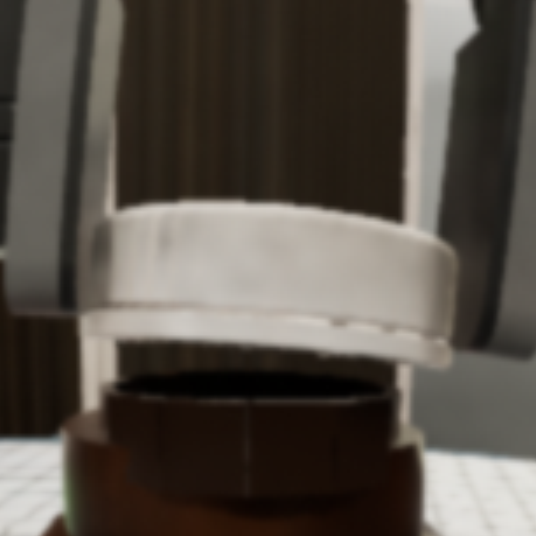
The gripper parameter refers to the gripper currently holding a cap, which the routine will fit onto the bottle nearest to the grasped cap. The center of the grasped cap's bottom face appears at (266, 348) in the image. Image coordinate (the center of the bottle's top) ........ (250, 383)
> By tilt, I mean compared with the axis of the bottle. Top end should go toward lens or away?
toward
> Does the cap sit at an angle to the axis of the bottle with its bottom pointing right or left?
left
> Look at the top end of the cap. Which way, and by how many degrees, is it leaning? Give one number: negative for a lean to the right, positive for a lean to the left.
-4°
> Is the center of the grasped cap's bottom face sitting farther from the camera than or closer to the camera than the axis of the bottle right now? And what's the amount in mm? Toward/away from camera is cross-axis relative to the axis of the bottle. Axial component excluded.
Unclear from this view: probably between 5.0 mm closer and 11.0 mm farther. I'd look again from closer, or from another side.
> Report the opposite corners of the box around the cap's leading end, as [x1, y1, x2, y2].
[83, 337, 449, 369]
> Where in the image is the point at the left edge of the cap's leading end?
(85, 338)
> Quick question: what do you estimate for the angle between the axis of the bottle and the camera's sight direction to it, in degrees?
84°
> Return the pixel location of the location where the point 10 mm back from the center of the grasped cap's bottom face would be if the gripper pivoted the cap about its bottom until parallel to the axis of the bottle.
(268, 257)
